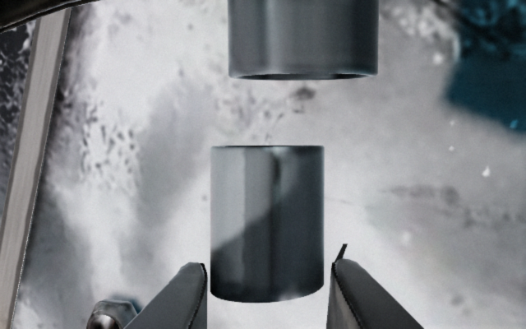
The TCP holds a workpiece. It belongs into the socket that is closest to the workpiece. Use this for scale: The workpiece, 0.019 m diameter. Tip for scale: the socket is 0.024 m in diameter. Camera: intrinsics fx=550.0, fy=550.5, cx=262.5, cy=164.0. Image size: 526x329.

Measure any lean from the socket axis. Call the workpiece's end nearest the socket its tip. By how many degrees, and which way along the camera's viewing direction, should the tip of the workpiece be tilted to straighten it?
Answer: 5.7° toward the camera
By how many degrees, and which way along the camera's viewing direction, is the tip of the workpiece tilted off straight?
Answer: 5.7° away from the camera
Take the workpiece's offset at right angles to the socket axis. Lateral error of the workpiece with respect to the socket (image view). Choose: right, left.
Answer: Left
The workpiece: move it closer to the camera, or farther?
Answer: Farther
